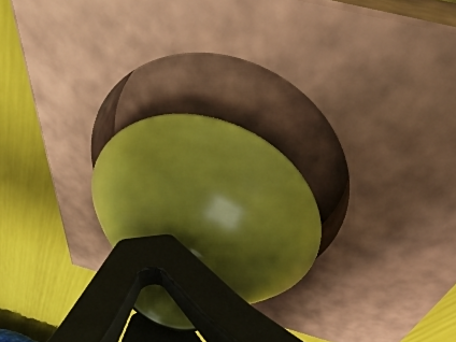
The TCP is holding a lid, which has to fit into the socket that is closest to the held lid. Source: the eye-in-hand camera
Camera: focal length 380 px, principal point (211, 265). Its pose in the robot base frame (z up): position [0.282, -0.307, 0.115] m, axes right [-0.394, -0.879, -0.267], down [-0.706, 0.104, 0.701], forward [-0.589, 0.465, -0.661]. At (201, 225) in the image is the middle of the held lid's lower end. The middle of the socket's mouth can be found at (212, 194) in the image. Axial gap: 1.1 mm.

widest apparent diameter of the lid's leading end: 238 px
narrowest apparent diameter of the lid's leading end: 174 px
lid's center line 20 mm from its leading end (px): (182, 268)
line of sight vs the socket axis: 39 deg
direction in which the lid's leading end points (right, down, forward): [0.27, -0.71, 0.65]
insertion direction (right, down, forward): [0.27, -0.70, 0.66]
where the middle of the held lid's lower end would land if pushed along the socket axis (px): (202, 223)
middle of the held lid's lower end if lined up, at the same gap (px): (211, 196)
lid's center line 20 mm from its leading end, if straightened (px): (182, 268)
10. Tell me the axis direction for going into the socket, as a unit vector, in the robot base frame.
[0.00, 0.00, -1.00]
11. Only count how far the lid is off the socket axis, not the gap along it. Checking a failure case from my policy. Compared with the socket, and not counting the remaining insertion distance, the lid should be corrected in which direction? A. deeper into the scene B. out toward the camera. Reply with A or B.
B
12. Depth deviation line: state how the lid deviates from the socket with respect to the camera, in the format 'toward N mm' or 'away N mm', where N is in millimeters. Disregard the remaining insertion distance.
away 12.5 mm
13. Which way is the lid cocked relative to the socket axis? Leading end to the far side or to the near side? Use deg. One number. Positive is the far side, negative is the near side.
-1
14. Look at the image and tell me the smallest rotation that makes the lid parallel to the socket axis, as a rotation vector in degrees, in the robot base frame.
[1, 1, 0]
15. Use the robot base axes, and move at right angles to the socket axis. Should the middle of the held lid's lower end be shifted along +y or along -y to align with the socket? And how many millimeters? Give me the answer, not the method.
7.9 mm -y
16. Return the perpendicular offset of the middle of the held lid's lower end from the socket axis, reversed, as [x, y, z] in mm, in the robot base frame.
[9.8, -7.9, 0.0]
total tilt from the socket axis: 1 deg
